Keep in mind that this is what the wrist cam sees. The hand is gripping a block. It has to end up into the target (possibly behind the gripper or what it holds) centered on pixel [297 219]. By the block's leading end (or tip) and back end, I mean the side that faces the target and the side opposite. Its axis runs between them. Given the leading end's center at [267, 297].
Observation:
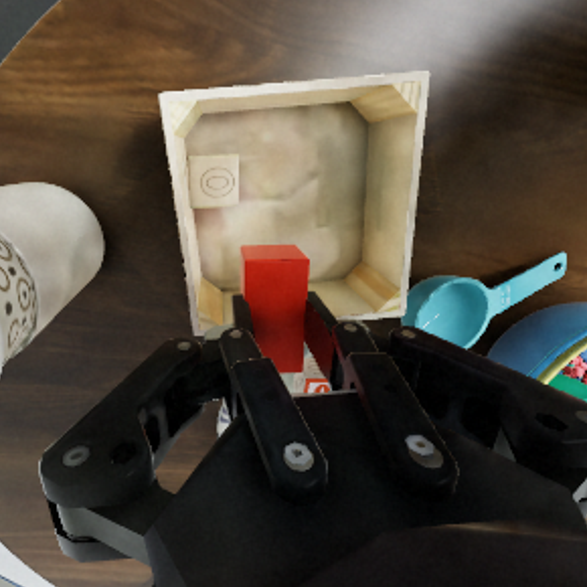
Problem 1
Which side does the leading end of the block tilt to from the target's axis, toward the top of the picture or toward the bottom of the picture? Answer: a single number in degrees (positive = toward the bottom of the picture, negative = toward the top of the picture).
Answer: 1

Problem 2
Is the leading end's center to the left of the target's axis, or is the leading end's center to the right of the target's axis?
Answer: Left

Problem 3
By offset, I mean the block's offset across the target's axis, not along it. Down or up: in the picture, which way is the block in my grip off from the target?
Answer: down

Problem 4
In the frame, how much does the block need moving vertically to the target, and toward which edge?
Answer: 40 mm, toward the top edge
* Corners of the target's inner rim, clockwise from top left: [168, 102], [420, 80], [398, 310], [199, 329]
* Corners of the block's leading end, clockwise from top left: [239, 245], [296, 243], [291, 344], [240, 346]
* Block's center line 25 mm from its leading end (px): [275, 317]
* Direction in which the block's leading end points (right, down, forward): [-0.07, -0.34, 0.94]
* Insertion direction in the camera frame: [-0.05, -0.35, 0.93]

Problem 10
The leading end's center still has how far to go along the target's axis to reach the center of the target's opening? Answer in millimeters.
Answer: Hard to tell from this far: probably 10 to 30 mm. A closer look would settle it.
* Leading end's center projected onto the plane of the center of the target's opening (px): [263, 288]
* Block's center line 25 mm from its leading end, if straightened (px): [274, 318]
